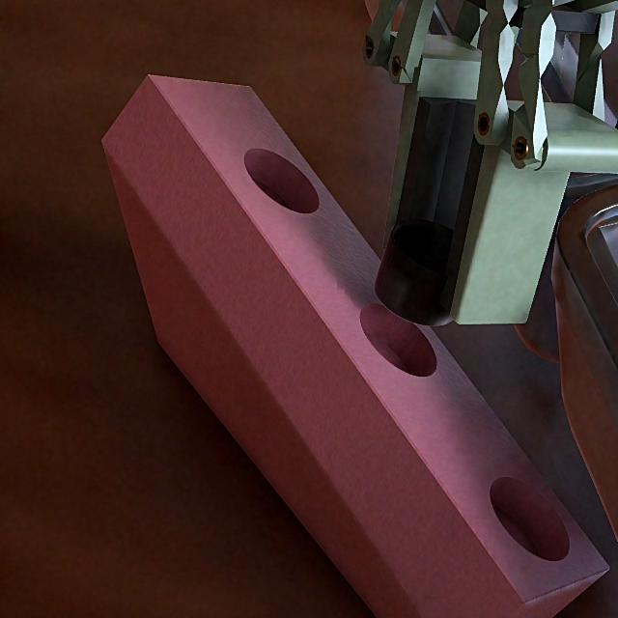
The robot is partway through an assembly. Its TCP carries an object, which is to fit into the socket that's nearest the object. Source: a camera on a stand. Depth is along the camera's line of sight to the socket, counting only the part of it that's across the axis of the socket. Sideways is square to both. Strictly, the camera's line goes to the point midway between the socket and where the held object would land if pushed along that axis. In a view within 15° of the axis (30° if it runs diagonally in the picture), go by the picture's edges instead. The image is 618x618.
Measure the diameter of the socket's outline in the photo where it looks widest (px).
97
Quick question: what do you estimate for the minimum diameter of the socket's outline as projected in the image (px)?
45
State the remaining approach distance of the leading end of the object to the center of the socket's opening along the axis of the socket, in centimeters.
1.08 cm
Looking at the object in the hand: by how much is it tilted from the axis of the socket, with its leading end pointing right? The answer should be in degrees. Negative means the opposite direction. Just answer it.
16
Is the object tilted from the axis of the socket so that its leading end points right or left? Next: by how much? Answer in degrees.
16 degrees right
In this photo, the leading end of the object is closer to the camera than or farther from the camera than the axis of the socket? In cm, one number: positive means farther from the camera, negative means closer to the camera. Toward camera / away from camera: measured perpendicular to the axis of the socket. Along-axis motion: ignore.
0.31
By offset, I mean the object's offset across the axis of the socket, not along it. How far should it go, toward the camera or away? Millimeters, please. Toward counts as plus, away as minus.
+3.1 mm
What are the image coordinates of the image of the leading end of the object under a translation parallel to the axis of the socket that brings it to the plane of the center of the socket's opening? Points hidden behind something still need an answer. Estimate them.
(391, 326)
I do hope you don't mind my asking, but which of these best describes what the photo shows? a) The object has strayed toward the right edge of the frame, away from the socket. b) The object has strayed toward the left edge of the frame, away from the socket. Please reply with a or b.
b
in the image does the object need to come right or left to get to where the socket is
right
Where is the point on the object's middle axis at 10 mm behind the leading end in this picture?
(426, 274)
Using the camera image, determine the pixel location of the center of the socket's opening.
(398, 339)
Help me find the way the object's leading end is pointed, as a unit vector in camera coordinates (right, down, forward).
[-0.32, 0.79, 0.53]
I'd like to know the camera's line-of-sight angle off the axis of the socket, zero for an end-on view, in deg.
62
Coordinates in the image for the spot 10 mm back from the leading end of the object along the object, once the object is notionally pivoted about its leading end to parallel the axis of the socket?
(434, 278)
